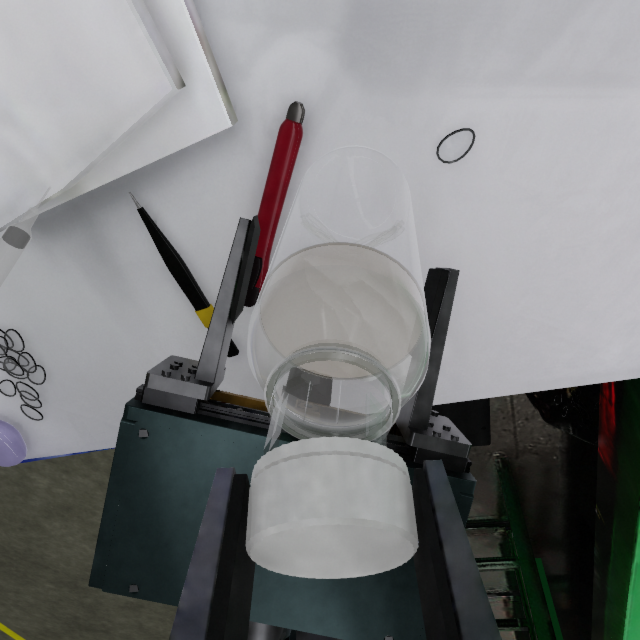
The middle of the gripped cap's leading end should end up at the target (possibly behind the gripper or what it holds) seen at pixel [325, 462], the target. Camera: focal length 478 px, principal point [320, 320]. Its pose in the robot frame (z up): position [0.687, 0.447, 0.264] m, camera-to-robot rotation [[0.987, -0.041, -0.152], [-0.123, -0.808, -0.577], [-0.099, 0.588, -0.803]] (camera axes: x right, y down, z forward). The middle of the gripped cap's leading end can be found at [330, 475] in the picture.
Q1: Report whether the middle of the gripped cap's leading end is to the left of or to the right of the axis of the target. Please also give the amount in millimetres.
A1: 1.5 mm right
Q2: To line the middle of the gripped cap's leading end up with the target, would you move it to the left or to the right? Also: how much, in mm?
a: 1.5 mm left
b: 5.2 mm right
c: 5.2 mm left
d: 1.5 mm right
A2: a
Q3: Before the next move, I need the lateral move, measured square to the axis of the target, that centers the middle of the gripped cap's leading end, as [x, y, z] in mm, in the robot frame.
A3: [-2.3, -3.8, 0.0]
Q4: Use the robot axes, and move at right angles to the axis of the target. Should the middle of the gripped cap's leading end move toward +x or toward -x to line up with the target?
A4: -x
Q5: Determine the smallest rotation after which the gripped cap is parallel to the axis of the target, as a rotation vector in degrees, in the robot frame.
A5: [-11, -5, 0]
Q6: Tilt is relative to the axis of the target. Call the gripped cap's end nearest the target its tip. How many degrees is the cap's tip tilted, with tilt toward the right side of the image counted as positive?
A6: -7°
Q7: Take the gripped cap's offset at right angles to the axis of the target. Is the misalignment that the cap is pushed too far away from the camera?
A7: No
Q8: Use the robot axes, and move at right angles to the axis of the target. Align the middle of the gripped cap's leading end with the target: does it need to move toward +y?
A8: no
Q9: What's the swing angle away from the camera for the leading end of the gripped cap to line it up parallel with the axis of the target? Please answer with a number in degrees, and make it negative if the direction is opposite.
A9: 10
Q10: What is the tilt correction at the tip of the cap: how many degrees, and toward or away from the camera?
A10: 10° away from the camera
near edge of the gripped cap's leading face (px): [336, 436]
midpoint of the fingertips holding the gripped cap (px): [330, 497]
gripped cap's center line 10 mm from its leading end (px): [331, 516]
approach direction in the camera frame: [0.10, -0.59, 0.80]
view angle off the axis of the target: 53°
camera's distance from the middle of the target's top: 13.2 cm
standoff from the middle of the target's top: 6.8 mm
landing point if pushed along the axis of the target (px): [332, 453]
